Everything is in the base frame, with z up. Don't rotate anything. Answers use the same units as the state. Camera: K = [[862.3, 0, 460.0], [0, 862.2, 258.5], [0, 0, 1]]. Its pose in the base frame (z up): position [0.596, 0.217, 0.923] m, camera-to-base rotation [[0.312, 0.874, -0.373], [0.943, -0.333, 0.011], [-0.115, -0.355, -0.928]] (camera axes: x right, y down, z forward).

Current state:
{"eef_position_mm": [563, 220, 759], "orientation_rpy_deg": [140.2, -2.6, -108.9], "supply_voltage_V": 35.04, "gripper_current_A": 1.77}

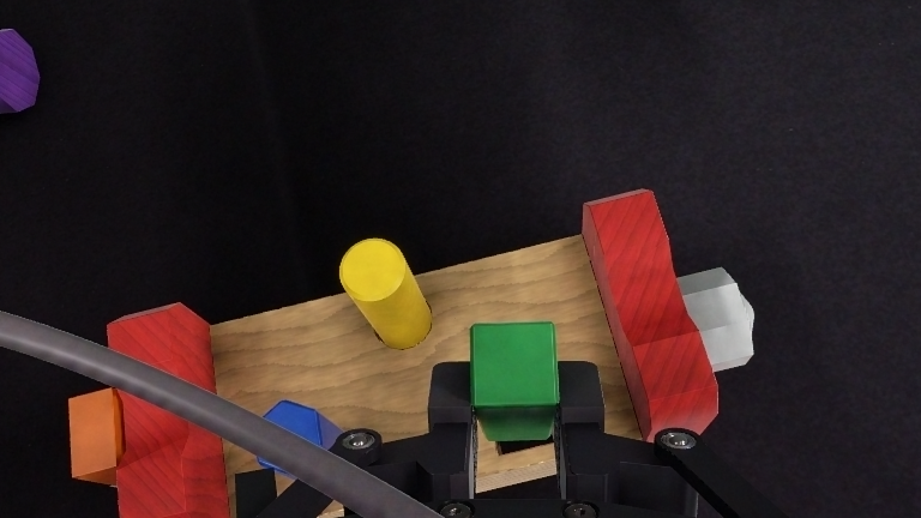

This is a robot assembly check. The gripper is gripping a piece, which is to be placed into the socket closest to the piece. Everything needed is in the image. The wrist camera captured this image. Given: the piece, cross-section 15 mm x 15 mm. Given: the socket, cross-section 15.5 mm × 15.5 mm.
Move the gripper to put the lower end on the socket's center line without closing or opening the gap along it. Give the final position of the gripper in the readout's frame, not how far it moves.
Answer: [561, 220, 759]
